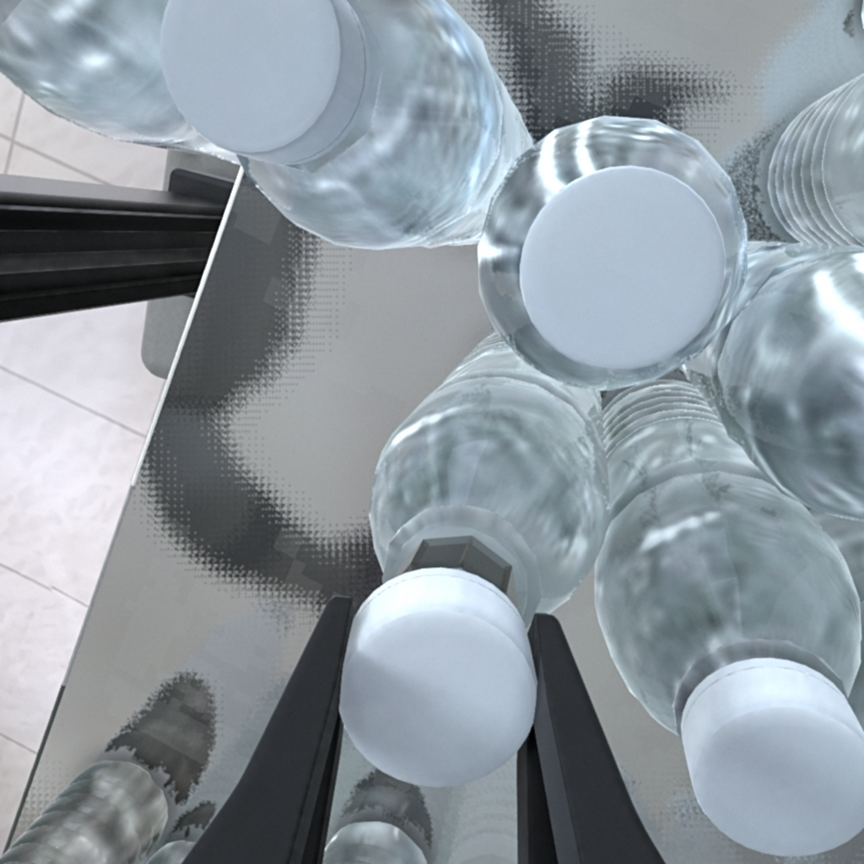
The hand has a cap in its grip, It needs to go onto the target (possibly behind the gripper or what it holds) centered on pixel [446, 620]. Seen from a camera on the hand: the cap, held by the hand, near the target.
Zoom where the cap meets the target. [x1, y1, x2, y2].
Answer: [260, 450, 560, 750]
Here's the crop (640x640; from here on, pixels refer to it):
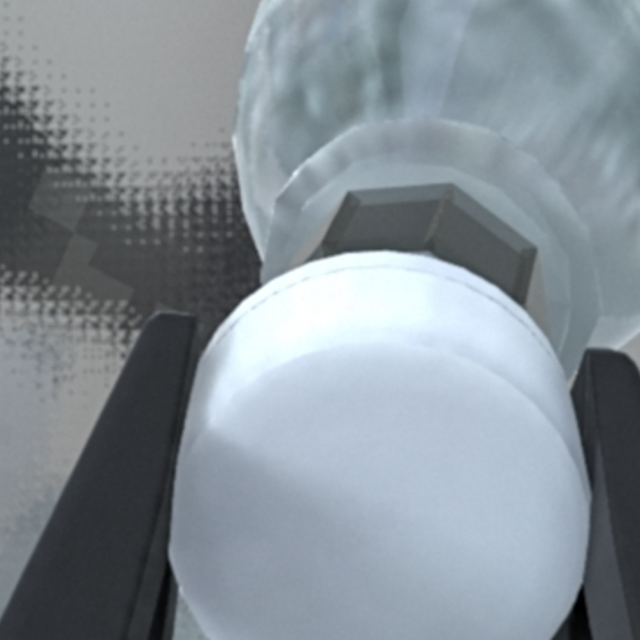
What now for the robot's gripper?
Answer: Swing the cap's rear end 9° left and 5° to the far side, pivoting on its leading end. Then guide it straight on.
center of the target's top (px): (397, 364)
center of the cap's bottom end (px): (379, 429)
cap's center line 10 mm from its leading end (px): (379, 503)
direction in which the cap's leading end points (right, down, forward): [0.01, -0.21, 0.98]
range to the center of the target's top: 13.1 cm
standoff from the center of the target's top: 8.8 mm
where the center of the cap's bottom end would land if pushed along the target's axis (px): (399, 371)
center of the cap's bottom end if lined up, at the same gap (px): (377, 422)
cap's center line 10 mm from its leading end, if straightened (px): (352, 507)
